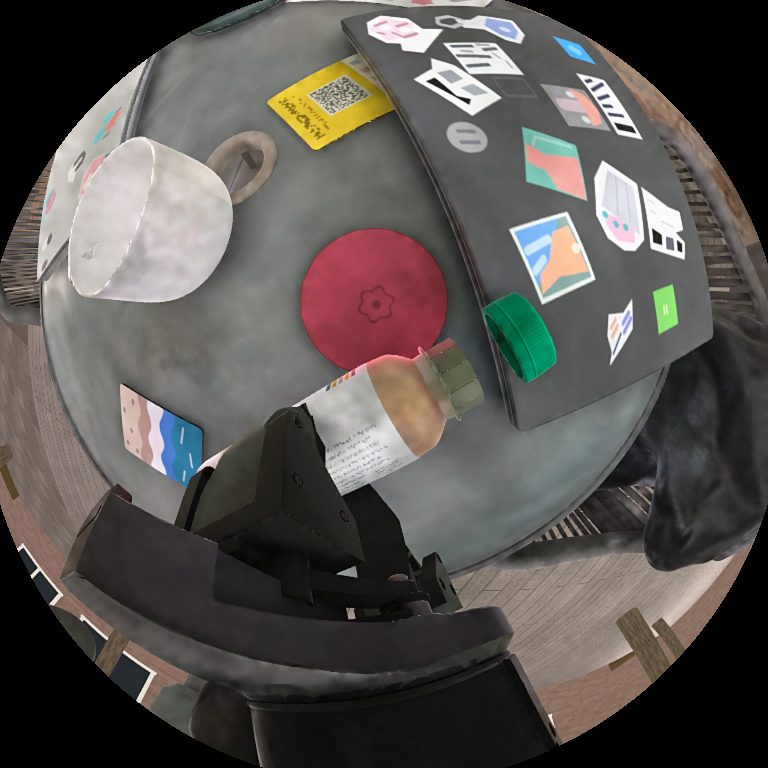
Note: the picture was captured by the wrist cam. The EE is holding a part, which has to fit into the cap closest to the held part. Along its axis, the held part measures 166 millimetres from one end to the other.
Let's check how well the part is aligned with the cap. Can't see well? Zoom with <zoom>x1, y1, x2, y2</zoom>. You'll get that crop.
<zoom>300, 190, 570, 460</zoom>
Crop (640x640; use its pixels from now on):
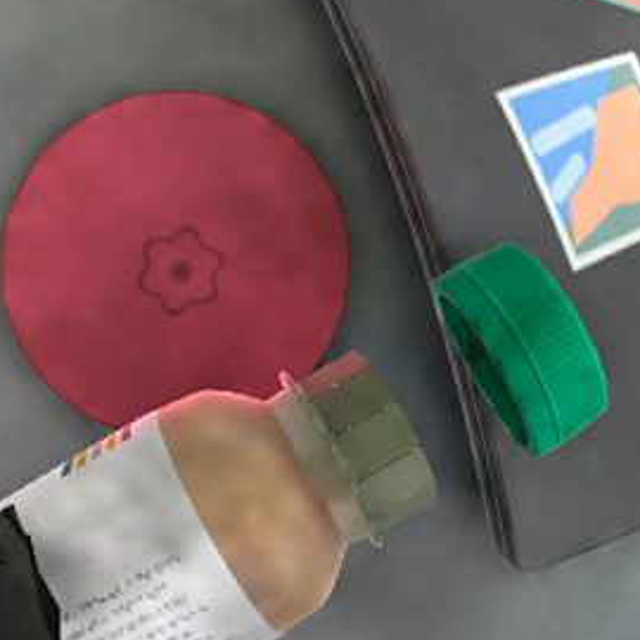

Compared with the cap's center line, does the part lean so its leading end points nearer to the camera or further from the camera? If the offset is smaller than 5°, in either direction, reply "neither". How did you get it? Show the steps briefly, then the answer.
Leading end at [392, 425]
50 mm back along its center line: [181, 544]
If it were straight, that would be at [192, 539]
The difference has a component of 15.1 px nearer to the camera
At about 1.7 px/mm, that's 15.1 / 1.7 = 8.9 mm
Its tail end leans asin(8.9 / 50) = 10° that way, so its leading end points further from the camera
Final answer: Further

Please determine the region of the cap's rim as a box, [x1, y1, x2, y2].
[439, 295, 528, 445]

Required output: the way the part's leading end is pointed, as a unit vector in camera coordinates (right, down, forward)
[0.86, -0.49, -0.12]

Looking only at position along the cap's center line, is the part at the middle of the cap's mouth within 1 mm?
No

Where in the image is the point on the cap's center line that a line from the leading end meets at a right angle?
[392, 424]

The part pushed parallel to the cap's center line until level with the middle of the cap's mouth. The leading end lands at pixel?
[481, 372]

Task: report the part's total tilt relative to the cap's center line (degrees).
10

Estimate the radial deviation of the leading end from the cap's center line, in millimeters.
3.7
